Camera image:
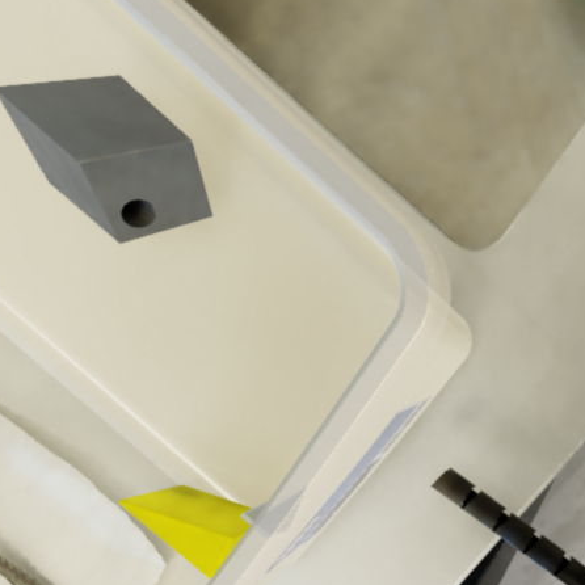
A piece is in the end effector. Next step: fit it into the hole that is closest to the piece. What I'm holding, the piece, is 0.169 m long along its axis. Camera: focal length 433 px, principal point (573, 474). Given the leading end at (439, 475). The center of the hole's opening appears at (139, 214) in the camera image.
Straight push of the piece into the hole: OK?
Not yet. Swing the piece's tail end 5° toward the bottom of the picture, pivoting on its leading end. Then push it straight in.

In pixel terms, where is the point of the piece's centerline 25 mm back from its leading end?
(489, 512)

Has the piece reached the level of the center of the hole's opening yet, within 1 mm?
No

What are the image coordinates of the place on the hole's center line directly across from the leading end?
(438, 476)

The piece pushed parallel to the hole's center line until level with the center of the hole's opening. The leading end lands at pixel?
(138, 212)
